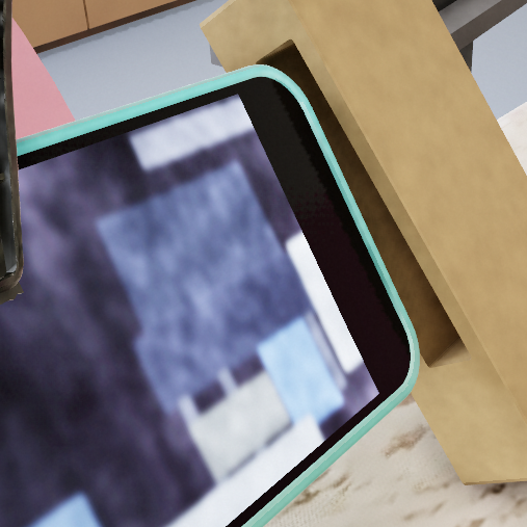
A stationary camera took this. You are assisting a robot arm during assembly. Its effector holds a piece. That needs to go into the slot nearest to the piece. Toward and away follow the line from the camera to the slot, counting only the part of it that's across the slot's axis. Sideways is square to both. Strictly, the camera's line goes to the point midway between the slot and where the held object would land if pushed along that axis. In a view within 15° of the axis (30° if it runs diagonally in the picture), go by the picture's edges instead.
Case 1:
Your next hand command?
Swing the piece's back end 4° toward the bottom of the picture and 9° away from the viewer, pivoting on its leading end. Then slide it straight in.

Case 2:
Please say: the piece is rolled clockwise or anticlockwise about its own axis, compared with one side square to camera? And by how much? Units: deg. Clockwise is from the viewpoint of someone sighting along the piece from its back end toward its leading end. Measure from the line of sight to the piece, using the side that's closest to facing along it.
clockwise, 6°
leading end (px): [347, 221]
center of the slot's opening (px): [362, 210]
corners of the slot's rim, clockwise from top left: [253, 63], [291, 37], [472, 359], [428, 368]
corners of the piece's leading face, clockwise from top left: [271, 99], [302, 82], [423, 343], [389, 352]
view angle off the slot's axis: 47°
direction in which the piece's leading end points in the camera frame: [0.56, -0.33, 0.76]
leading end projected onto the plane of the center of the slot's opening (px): [361, 210]
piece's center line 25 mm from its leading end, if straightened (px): [274, 273]
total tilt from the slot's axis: 10°
